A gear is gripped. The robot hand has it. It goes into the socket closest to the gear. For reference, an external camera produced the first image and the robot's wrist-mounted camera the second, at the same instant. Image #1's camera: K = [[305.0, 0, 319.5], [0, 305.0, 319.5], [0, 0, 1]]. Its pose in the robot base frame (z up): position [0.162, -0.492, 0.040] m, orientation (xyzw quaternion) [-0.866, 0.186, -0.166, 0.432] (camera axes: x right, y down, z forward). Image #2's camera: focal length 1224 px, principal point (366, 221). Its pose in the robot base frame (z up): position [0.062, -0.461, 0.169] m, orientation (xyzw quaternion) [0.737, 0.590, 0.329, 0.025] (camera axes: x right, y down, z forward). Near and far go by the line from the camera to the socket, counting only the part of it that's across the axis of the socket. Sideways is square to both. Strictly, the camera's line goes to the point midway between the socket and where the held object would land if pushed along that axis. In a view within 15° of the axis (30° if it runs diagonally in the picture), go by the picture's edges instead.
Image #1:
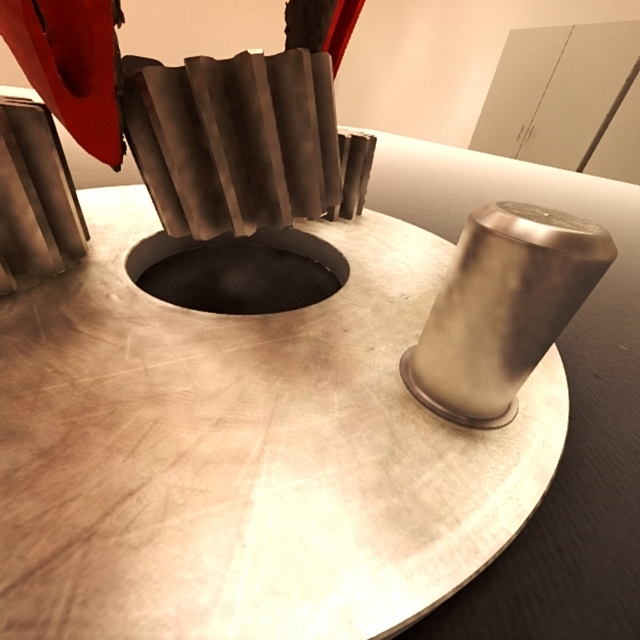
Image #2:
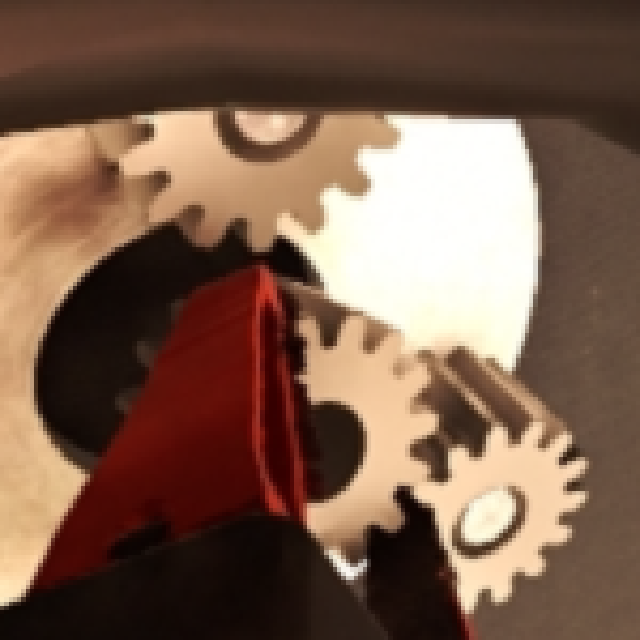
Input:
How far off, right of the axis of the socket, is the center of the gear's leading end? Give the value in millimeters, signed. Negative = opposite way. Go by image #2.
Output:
2.9

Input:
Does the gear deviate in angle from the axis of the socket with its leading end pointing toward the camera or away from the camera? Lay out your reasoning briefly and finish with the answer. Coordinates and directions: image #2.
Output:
Leading end at (239, 398)
10 mm back along its center line: (269, 418)
If it were straight, that would be at (263, 433)
The difference has a component of 7.6 px toward the camera
At about 4.79 px/mm, that's 7.6 / 4.79 = 1.6 mm
Its back end leans asin(1.6 / 10) = 9° that way, so its leading end points away from the camera
=> Away

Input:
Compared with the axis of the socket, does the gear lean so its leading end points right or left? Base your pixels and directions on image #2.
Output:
Left

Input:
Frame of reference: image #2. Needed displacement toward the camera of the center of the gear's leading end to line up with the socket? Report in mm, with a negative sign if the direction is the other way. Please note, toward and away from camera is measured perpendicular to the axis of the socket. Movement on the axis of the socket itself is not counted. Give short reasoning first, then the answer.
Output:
Image #2: leading end at (239, 398), socket at (190, 358)
Image #1: leading end at (256, 209), socket at (246, 255)
Let g be the gap along the axis, d the offset away from image #2's camera, and s the offset to the right in image #2
s ≈ 2.9 mm
In image #2 it looks 9.8 mm out along the axis: 0.62 g + 0.79 d - 0.01 s = 9.8
In image #1 it looks 10.8 mm out along the axis: 0.91 g + 0.23 d + 0.33 s = 10.8
Solving: g = 9.6 mm, d = 4.9 mm
=> 4.9

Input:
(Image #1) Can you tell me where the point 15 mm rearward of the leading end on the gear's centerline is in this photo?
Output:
(239, 137)

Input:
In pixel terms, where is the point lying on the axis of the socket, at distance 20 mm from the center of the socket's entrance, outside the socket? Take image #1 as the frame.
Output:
(245, 164)

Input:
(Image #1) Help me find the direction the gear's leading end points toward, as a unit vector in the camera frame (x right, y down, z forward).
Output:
[0.13, 0.82, 0.55]

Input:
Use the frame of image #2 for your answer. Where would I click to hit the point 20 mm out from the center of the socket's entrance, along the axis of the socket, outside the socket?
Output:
(235, 426)

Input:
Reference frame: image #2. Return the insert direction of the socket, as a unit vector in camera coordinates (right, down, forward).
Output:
[-0.45, -0.43, 0.78]

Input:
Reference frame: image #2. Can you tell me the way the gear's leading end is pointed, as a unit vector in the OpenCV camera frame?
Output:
[-0.54, -0.19, 0.82]

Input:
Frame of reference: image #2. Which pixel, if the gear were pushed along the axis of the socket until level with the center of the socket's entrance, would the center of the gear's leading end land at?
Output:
(218, 368)

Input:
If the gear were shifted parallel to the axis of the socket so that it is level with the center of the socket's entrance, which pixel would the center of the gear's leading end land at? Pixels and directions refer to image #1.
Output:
(255, 246)

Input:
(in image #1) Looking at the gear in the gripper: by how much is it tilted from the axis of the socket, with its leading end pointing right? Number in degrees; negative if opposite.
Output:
14

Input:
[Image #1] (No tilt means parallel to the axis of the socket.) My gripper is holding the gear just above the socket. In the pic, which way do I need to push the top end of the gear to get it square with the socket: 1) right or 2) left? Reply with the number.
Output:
1

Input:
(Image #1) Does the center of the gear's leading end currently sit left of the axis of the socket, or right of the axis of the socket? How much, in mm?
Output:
2.4 mm right

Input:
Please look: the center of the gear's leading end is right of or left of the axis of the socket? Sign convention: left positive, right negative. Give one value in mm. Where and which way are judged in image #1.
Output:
-2.4
